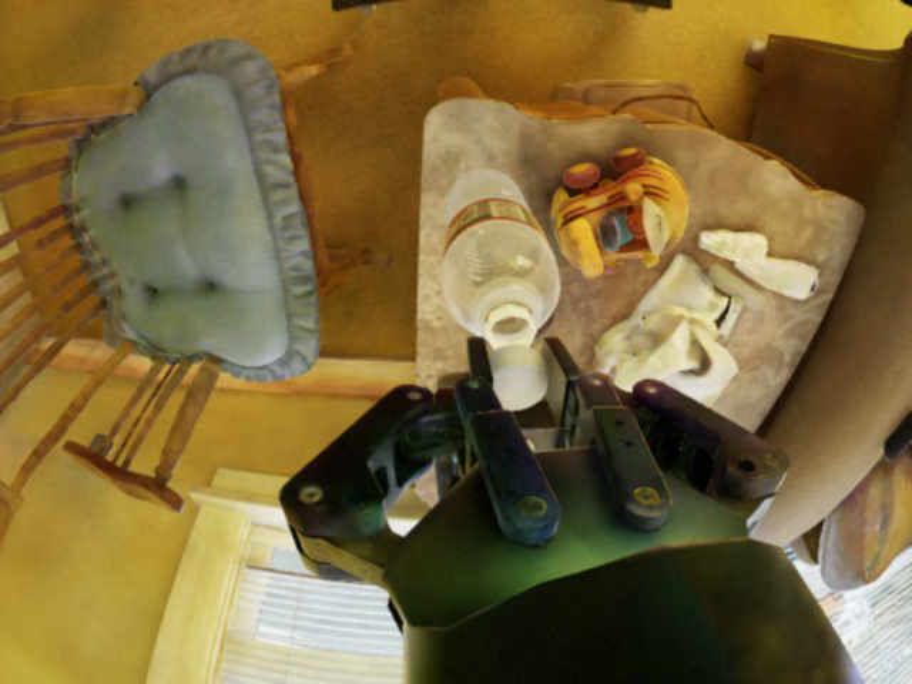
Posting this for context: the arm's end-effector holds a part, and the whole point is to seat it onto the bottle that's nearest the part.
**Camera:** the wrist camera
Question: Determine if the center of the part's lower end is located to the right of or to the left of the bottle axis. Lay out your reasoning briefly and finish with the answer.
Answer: Leading end at x=512, y=371, bottle at x=511, y=334
Gap along the axis ≈ 18.1 mm
Pushed straight on, it lands at x=507, y=345
Its miss has a component of 5.4 px left
Scale that way ≈ 2.22 px/mm
Offset = 5.4 / 2.22 = 2.4 mm
Answer: Left

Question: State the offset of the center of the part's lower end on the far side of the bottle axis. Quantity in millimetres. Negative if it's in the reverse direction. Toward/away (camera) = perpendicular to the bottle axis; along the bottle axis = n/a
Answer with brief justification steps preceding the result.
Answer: Leading end at x=512, y=371, bottle at x=511, y=334
Gap along the axis ≈ 18.1 mm
Pushed straight on, it lands at x=507, y=345
Its miss has a component of 10.0 px to the far side
Scale that way ≈ 1.77 px/mm
Offset = 10.0 / 1.77 = 5.6 mm
Answer: +5.6

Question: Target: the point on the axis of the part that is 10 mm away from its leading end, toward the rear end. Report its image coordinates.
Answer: x=515, y=387

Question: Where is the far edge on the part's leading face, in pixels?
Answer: x=516, y=395

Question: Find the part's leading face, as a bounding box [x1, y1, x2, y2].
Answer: [479, 344, 545, 395]

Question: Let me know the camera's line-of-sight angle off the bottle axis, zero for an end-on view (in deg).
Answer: 37 degrees

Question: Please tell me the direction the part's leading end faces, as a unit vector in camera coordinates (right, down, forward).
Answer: [-0.02, -0.58, 0.82]

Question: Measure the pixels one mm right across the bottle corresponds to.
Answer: 2.2
